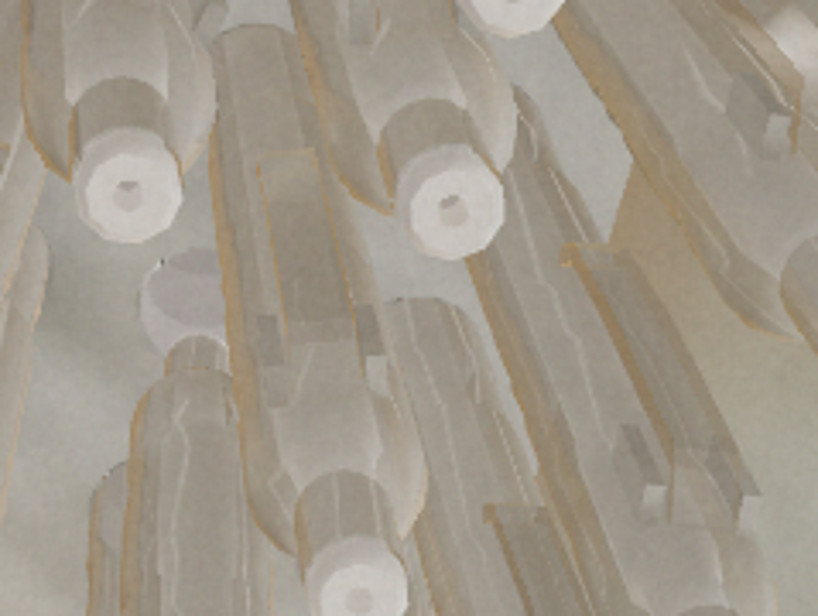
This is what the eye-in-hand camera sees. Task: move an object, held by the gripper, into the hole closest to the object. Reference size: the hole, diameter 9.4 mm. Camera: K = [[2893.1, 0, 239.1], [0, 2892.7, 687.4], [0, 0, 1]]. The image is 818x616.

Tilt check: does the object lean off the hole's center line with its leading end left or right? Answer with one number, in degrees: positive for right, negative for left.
0
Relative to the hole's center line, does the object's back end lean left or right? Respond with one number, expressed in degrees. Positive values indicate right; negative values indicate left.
0
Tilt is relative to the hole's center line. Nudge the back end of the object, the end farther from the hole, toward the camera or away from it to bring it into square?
Away from it
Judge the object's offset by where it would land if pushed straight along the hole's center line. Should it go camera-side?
No.
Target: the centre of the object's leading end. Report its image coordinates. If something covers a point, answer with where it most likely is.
(198,356)
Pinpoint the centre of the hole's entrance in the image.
(202,311)
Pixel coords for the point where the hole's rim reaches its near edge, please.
(203,252)
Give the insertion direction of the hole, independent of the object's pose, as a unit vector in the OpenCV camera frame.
[0.00, -0.47, 0.88]
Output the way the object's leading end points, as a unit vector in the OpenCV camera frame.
[-0.01, -0.45, 0.90]
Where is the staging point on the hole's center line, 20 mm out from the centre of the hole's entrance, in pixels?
(200,412)
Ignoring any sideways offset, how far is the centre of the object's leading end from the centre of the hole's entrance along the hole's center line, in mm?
17.7 mm
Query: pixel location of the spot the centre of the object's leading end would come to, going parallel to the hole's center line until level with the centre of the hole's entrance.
(200,270)
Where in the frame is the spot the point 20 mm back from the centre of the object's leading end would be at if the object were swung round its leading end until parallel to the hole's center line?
(196,471)
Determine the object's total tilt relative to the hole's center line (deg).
2
